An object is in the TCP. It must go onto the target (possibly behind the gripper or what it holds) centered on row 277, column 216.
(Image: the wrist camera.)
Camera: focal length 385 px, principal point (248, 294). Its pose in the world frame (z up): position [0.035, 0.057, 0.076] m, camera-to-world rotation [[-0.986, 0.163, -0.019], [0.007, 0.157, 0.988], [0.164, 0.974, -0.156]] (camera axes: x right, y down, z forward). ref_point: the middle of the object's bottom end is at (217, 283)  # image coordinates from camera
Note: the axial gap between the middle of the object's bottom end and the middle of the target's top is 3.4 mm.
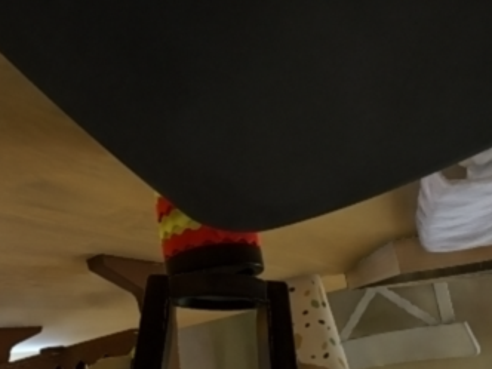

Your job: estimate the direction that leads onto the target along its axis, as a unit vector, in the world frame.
[0.00, 0.00, -1.00]
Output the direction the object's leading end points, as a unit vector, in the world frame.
[-0.18, 0.02, -0.98]
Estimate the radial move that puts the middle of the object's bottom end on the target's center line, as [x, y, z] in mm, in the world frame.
[0.6, 7.4, 0.0]
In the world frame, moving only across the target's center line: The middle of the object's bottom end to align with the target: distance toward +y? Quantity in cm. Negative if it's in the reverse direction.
0.74
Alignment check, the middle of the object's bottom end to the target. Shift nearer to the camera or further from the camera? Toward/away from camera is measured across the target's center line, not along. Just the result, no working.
further
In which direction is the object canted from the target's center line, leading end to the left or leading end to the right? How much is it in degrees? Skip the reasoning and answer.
right, 11°
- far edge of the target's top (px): (217, 287)
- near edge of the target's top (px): (214, 266)
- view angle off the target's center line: 78°
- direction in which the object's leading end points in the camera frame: [0.02, -0.98, 0.17]
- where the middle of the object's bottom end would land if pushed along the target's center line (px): (216, 272)
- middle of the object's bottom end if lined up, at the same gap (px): (217, 288)
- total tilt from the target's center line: 11°
